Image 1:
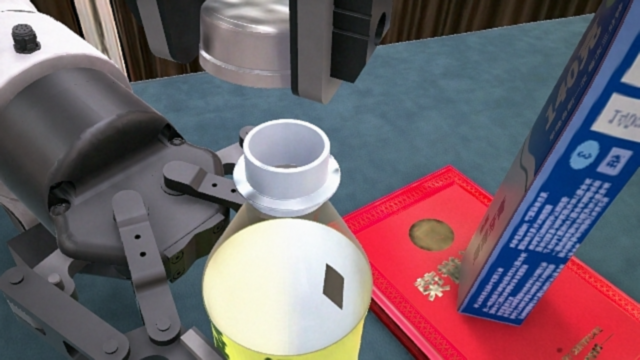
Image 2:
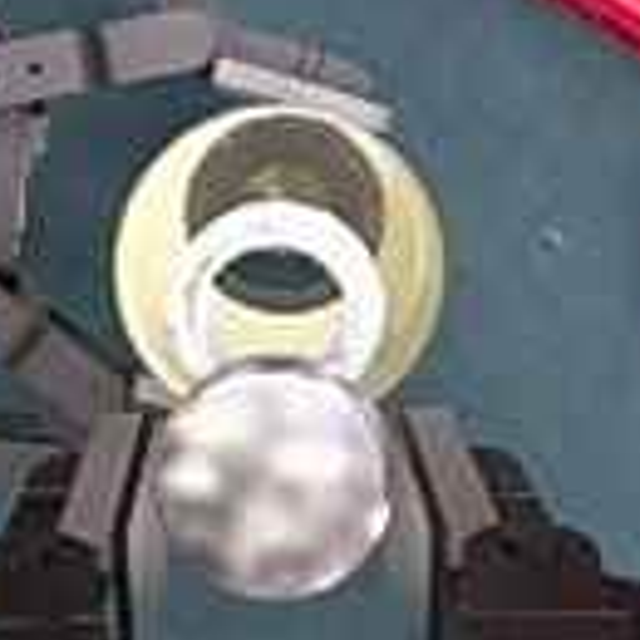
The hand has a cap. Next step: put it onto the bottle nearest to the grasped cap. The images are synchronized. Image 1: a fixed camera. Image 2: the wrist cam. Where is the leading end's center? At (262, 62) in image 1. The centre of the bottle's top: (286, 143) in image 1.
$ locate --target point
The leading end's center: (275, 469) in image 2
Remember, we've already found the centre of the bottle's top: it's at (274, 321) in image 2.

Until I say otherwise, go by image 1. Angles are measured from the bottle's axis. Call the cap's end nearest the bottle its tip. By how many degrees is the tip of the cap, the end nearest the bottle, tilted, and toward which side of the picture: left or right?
5° to the left
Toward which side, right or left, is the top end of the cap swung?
right
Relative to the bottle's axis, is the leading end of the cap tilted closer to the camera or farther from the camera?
Closer
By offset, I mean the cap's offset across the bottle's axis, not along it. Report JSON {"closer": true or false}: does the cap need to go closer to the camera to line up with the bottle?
{"closer": false}
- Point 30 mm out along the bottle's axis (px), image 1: (286, 47)
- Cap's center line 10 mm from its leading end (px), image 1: (264, 19)
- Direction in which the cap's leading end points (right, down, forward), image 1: [-0.11, 0.83, 0.55]
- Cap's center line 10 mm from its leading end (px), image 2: (275, 479)
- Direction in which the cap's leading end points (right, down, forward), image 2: [0.02, 0.02, 1.00]
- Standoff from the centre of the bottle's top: 32.2 mm
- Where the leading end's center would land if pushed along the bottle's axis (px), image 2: (276, 409)
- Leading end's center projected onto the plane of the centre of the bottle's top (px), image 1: (266, 169)
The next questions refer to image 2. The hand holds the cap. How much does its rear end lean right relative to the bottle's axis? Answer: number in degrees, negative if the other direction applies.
0
